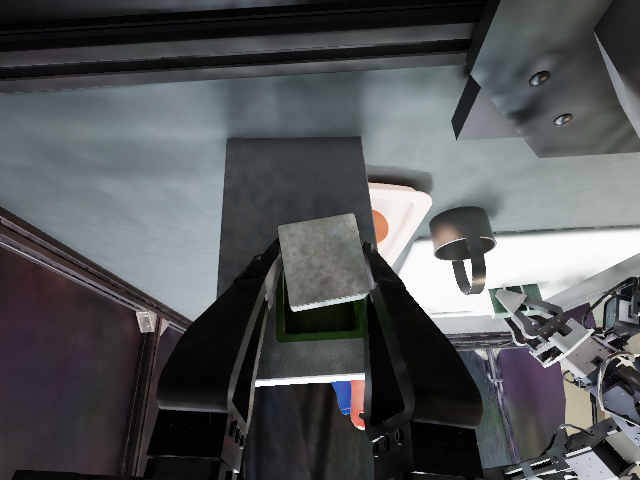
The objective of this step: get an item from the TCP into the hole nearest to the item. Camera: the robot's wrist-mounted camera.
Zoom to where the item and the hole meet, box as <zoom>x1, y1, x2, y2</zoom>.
<zoom>220, 200, 430, 410</zoom>
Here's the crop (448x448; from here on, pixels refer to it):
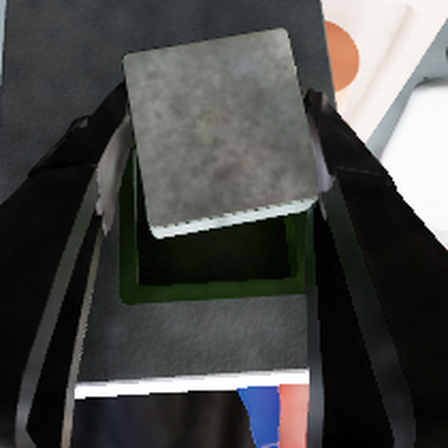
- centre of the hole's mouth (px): (212,200)
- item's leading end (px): (216,144)
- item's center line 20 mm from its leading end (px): (220,125)
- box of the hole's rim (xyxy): [132, 122, 299, 286]
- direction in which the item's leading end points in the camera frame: [-0.03, 0.28, 0.96]
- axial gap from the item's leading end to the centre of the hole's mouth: 9.1 mm
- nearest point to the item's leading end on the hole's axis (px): (214,188)
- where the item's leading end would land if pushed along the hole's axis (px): (214,157)
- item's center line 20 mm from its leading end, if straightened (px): (221,110)
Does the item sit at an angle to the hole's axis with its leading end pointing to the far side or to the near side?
far side
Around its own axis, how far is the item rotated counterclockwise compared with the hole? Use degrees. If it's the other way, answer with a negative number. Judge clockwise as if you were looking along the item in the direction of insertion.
+7
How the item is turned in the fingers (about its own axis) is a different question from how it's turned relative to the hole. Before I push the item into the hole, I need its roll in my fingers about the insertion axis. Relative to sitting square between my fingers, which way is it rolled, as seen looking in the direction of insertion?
Counterclockwise
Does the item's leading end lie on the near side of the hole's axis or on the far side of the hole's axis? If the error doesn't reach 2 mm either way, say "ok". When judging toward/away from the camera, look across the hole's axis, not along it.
far side
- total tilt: 9°
